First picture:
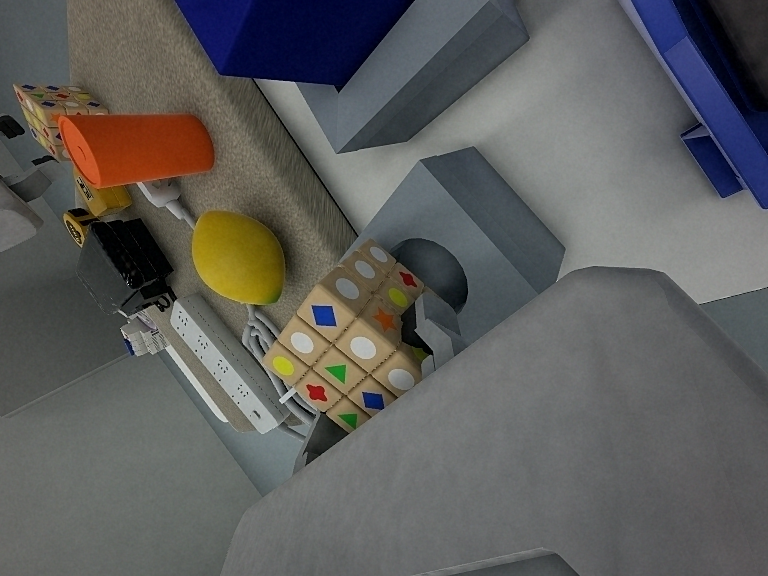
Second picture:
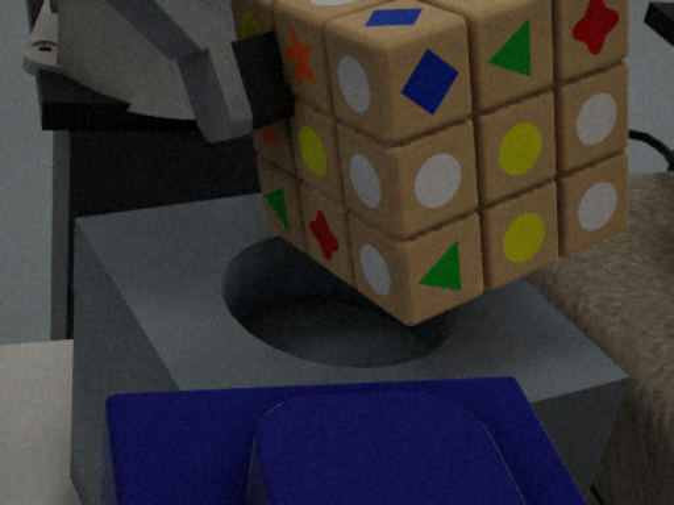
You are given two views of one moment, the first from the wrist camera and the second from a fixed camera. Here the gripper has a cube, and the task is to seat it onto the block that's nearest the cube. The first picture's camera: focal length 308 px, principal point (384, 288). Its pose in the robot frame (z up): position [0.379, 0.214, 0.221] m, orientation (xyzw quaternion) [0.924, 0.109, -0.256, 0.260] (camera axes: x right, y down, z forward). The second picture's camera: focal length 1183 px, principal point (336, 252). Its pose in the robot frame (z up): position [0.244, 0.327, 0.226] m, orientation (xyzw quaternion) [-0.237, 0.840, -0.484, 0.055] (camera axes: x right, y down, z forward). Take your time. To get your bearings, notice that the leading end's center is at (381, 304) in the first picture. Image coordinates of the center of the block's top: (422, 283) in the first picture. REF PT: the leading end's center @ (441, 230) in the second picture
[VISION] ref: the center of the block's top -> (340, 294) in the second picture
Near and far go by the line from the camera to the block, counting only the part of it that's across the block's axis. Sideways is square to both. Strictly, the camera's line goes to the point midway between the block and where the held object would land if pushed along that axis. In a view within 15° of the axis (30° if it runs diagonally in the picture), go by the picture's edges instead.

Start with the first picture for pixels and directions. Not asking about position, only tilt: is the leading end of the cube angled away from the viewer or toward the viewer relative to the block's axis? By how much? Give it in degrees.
11 degrees away

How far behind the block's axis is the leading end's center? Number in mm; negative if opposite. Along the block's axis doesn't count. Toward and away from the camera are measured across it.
19.1

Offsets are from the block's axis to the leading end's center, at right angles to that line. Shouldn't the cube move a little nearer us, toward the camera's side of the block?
Yes

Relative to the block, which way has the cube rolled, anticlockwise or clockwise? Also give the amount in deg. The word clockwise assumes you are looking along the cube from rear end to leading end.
4 degrees anticlockwise

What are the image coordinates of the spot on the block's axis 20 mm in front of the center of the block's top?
(405, 299)

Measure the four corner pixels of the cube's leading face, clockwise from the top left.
(370, 236), (453, 307), (389, 361), (319, 302)

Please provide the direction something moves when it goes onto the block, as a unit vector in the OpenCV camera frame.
[0.53, -0.43, 0.73]

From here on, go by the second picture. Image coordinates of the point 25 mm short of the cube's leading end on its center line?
(432, 124)

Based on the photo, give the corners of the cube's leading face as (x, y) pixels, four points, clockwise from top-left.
(265, 229), (466, 152), (631, 232), (408, 332)

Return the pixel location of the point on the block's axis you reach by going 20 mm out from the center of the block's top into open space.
(353, 216)

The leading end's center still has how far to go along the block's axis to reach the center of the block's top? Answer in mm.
17.0 mm

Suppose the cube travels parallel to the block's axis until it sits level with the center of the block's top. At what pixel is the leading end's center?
(427, 294)

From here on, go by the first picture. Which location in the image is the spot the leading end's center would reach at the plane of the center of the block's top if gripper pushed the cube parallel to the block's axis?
(396, 291)

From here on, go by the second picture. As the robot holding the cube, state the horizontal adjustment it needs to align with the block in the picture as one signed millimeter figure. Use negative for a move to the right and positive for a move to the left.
+19.1 mm

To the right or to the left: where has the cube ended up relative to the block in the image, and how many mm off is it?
To the right, 19.1 mm
